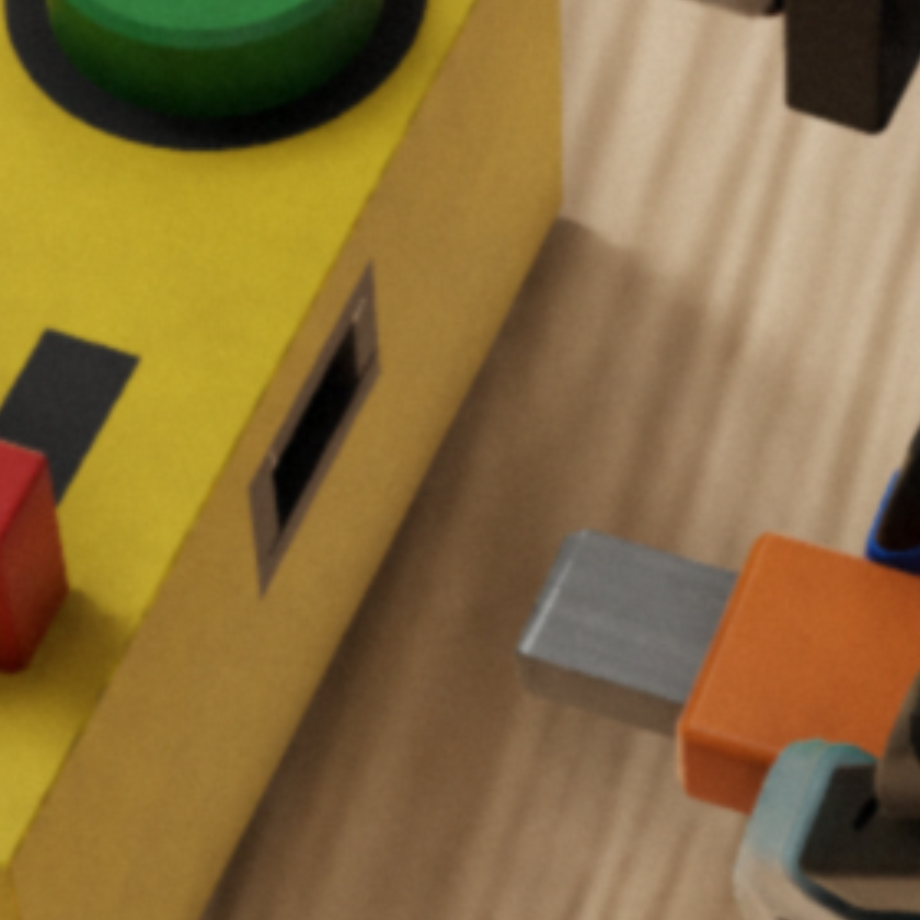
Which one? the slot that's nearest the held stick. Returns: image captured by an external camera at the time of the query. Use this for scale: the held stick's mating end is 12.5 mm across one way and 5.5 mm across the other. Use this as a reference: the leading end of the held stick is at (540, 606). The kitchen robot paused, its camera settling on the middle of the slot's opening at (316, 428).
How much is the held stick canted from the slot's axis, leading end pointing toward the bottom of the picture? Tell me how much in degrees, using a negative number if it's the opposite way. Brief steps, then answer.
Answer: Leading end at (540, 606)
20 mm back along its center line: (791, 681)
If it were straight, that would be at (790, 685)
The difference has a component of 4.5 px toward the top of the picture
At about 13.43 px/mm, that's 4.5 / 13.43 = 0.3 mm
Its tail end leans asin(0.3 / 20) = 1° that way, so its leading end points toward the bottom of the picture
Answer: +1
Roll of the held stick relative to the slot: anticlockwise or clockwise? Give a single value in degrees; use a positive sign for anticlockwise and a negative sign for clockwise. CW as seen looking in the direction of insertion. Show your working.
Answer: Across its leading end, its midline runs from (510, 672) to (569, 540)
Matched to the slot, that would run from (510, 670) to (569, 543)
So it's rolled about 3° anticlockwise
Answer: +3
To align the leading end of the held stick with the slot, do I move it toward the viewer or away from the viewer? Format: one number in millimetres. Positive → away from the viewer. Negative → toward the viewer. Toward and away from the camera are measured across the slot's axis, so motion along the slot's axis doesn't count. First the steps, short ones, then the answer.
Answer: Leading end at (540, 606), slot at (316, 428)
Gap along the axis ≈ 21.9 mm
Pushed straight in, it lands at (275, 521)
Its miss has a component of 10.7 px toward the viewer
Scale that way ≈ 3.58 px/mm
Offset = 10.7 / 3.58 = 3.0 mm
Answer: +3.0
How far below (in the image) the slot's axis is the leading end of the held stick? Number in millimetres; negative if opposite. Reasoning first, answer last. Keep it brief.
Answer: Leading end at (540, 606), slot at (316, 428)
Gap along the axis ≈ 21.9 mm
Pushed straight in, it lands at (275, 521)
Its miss has a component of 101.6 px toward the bottom of the picture
Scale that way ≈ 12.91 px/mm
Offset = 101.6 / 12.91 = 7.9 mm
Answer: +7.9
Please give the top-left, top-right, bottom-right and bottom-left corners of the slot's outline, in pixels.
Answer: (350, 328), (354, 388), (281, 528), (275, 469)
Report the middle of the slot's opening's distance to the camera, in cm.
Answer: 34.8 cm
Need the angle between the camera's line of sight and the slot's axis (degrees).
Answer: 74°
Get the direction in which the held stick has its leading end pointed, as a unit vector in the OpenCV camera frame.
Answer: [-0.92, -0.27, 0.29]
